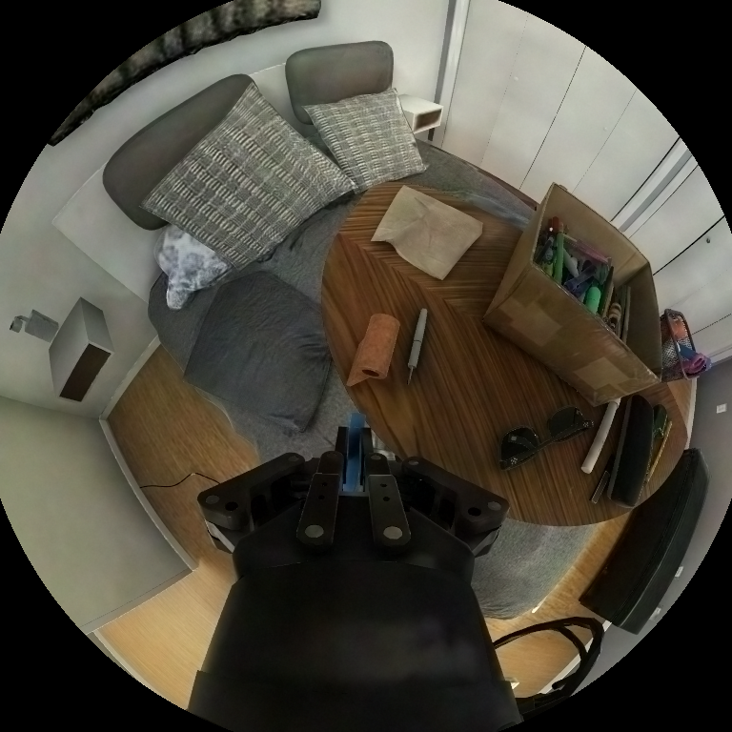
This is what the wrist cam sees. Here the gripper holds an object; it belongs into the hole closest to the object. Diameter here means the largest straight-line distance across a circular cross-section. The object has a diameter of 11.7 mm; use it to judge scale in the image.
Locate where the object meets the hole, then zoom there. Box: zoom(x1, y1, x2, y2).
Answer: zoom(260, 340, 400, 480)
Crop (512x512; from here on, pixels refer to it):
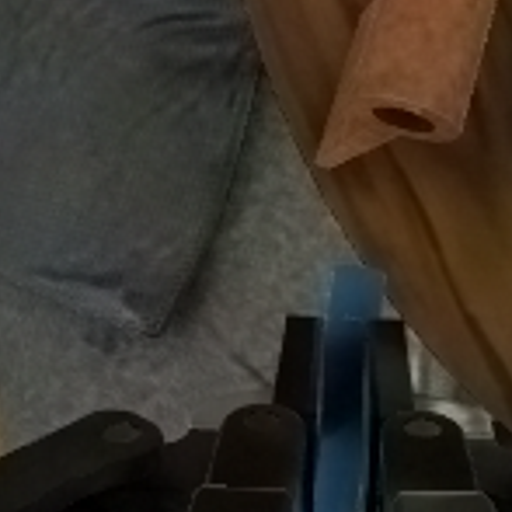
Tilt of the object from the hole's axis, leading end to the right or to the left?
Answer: Left
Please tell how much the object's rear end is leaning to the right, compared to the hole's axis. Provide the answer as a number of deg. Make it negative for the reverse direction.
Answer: 9
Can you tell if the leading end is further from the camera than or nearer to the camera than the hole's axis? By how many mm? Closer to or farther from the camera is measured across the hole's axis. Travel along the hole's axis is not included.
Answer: Unclear from this view: somewhere between 2.0 mm nearer and 8.0 mm further. I'd look again from closer, or from another side.
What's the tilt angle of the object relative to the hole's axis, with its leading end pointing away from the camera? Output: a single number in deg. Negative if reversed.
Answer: 5
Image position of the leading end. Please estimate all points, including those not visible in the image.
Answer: [359, 271]
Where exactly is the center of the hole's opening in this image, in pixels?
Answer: [403, 119]
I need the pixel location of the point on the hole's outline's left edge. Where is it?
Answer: [371, 110]
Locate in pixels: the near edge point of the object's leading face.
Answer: [360, 265]
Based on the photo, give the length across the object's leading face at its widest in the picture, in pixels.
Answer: 53 px
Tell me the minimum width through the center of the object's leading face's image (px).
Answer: 11 px
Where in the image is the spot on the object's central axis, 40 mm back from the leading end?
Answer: [333, 476]
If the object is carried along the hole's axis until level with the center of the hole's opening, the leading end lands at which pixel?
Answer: [403, 119]
